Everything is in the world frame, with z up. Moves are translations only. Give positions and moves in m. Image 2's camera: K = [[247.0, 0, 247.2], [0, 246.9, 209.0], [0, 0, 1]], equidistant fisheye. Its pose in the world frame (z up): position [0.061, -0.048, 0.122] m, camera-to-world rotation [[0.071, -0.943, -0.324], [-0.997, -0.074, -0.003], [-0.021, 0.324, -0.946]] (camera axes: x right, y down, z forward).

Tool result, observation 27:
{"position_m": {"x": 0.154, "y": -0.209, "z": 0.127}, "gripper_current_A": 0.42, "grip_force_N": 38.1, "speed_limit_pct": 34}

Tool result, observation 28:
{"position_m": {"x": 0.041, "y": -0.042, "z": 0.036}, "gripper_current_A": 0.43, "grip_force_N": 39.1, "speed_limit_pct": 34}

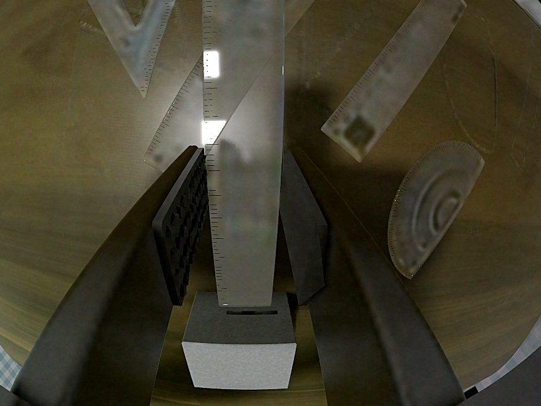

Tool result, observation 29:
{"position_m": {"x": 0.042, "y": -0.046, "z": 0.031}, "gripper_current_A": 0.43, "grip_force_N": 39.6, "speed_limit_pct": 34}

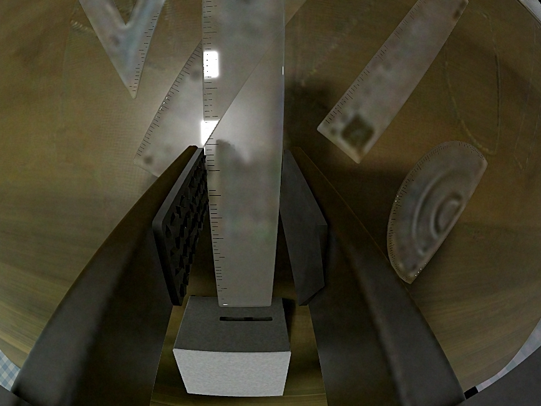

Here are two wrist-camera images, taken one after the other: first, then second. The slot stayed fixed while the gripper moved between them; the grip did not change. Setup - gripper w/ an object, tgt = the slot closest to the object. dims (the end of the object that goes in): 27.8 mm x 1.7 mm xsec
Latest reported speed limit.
34%

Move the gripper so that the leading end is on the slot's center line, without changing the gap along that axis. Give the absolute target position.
{"x": 0.042, "y": -0.047, "z": 0.031}
